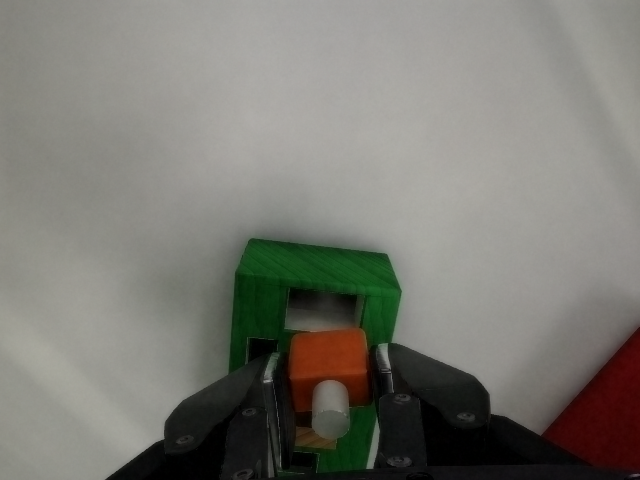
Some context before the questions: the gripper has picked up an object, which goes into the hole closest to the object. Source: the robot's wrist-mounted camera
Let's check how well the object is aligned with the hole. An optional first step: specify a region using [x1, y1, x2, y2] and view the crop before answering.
[210, 200, 460, 450]
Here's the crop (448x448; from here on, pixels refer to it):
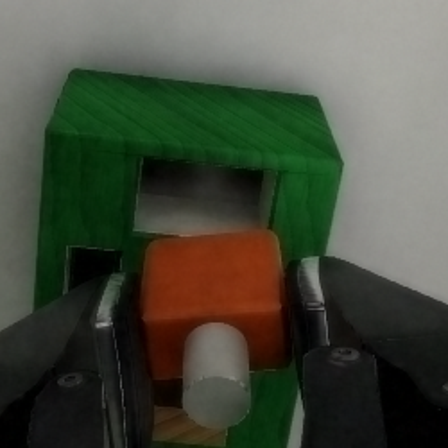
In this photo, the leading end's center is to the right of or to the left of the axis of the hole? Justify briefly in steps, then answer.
Leading end at [214, 261], hole at [204, 203]
Gap along the axis ≈ 8.8 mm
Pushed straight in, it lands at [213, 236]
Its miss has a component of 8.2 px right
Scale that way ≈ 5.17 px/mm
Offset = 8.2 / 5.17 = 1.6 mm
So: Right
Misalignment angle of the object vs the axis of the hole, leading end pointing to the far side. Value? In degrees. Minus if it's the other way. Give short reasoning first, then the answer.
If it were straight, the object would be seen about 32° from end-on
It's seen about 33° from end-on
Its rear end leans 33 - 32 = 1° to the far side, so its leading end points to the near side
So: -1
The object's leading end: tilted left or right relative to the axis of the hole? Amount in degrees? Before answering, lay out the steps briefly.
Leading end at [214, 261]
30 mm back along its center line: [216, 374]
If it were straight, that would be at [218, 371]
The difference has a component of 2.5 px left
At about 6.65 px/mm, that's 2.5 / 6.65 = 0.4 mm
Its rear end leans asin(0.4 / 30) = 1° that way, so its leading end points right
So: Right, 1 degree
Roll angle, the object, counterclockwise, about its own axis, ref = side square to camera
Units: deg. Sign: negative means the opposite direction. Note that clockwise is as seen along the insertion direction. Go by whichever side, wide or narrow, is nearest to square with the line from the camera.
5
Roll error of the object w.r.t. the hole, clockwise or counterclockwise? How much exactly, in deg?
Counterclockwise, 14 degrees
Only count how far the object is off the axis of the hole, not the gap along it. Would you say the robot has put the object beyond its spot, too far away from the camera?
Yes
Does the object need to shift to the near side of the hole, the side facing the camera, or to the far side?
near
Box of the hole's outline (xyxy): [131, 157, 279, 248]
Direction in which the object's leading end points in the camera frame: [0.01, -0.35, 0.94]
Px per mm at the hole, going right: 5.2
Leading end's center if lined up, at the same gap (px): [204, 227]
